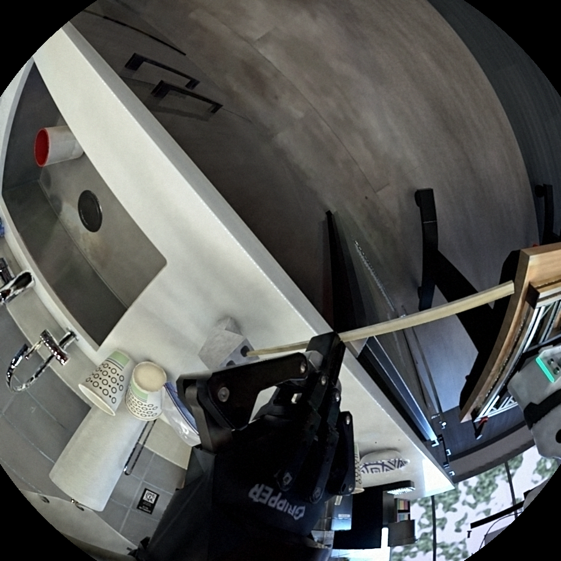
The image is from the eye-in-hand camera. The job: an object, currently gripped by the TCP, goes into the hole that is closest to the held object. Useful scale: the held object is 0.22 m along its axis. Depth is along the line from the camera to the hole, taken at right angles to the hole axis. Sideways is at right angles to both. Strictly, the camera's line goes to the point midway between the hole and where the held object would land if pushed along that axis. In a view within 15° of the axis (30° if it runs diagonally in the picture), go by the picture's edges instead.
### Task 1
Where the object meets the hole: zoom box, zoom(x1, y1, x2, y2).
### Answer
zoom(200, 320, 300, 420)
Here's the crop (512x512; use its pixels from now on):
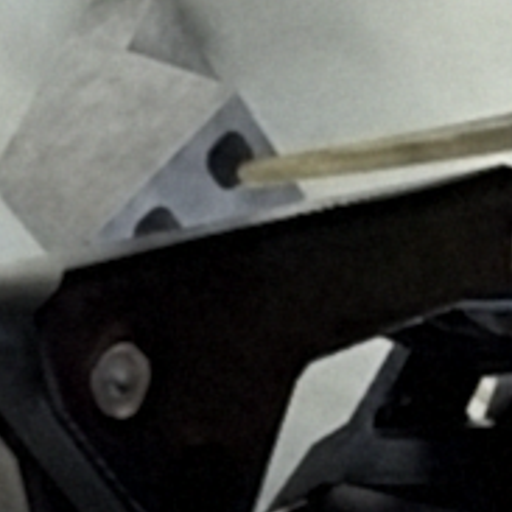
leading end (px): (248, 174)
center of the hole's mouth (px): (230, 160)
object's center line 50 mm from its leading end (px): (441, 145)
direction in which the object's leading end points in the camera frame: [-0.72, 0.31, 0.62]
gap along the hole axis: 2.4 mm
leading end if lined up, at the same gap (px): (238, 163)
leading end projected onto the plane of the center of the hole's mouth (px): (240, 171)
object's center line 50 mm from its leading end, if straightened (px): (441, 247)
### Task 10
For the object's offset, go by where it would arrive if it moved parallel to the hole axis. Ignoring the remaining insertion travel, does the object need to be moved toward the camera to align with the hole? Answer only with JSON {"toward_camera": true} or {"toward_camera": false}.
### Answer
{"toward_camera": true}
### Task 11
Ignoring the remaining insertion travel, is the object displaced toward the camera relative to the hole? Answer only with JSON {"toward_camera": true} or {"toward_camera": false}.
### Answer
{"toward_camera": false}
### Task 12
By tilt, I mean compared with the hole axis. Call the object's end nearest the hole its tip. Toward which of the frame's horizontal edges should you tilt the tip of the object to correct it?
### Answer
Toward the top edge
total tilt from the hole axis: 19°
